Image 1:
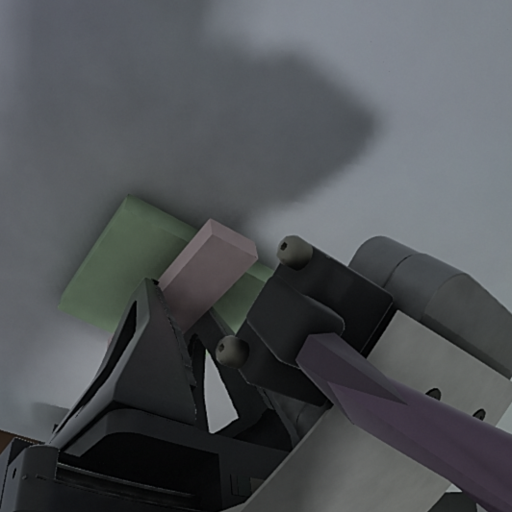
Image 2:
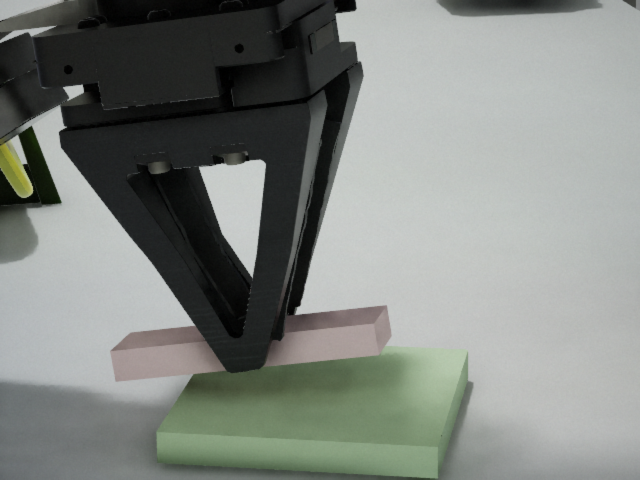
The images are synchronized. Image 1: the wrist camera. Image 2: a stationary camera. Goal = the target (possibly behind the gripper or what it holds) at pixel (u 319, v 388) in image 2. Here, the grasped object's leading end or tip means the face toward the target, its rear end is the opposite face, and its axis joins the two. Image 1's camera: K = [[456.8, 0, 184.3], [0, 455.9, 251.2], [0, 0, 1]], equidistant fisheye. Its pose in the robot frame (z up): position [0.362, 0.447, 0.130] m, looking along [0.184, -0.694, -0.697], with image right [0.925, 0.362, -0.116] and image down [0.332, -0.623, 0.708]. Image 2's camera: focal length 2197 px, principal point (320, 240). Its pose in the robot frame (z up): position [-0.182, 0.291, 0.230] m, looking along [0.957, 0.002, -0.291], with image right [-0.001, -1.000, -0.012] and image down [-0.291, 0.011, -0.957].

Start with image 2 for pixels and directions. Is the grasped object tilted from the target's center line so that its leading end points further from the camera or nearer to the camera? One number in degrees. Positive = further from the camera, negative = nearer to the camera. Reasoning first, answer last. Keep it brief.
Leading end at (253, 358)
10 mm back along its center line: (247, 324)
If it were straight, that would be at (253, 325)
The difference has a component of 1.2 px further from the camera
At about 1.18 px/mm, that's 1.2 / 1.18 = 1.0 mm
Its rear end leans asin(1.0 / 10) = 6° that way, so its leading end points nearer to the camera
Final answer: -6
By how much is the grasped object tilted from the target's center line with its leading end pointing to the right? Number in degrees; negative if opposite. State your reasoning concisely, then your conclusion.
Leading end at (253, 358)
10 mm back along its center line: (247, 324)
If it were straight, that would be at (253, 325)
The difference has a component of 5.3 px to the left
At about 3.59 px/mm, that's 5.3 / 3.59 = 1.5 mm
Its rear end leans asin(1.5 / 10) = 9° that way, so its leading end points to the right
Final answer: 9
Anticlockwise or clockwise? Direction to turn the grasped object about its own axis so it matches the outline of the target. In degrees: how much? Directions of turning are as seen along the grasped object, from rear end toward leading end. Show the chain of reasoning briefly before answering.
Across its leading end, its midline runs from (125, 372) to (385, 345)
Matched to the target, that would run from (124, 373) to (386, 344)
So it's rolled about 2° clockwise
Final answer: anticlockwise, 2°
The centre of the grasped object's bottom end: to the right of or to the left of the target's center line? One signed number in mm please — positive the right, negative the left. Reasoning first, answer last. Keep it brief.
Leading end at (253, 358), target at (319, 388)
Gap along the axis ≈ 9.5 mm
Pushed straight on, it lands at (254, 390)
Its miss has a component of 65.3 px to the left
Scale that way ≈ 3.56 px/mm
Offset = 65.3 / 3.56 = 18.3 mm
Final answer: -18.3
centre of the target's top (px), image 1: (164, 303)
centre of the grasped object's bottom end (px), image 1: (173, 296)
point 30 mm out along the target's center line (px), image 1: (153, 362)
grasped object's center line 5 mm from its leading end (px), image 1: (174, 305)
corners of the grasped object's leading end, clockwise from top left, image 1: (210, 217), (254, 242), (146, 354), (107, 339)
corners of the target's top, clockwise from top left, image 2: (215, 337), (469, 349), (439, 447), (154, 432)
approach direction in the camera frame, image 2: [0.01, 0.96, 0.29]
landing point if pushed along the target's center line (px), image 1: (177, 278)
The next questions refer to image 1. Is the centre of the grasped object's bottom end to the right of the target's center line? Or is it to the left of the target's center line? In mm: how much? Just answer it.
right, 3.4 mm
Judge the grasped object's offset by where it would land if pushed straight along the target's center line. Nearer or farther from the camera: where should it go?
farther
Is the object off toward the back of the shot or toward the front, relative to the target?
Toward the front
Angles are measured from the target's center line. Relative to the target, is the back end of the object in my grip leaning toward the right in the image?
Yes
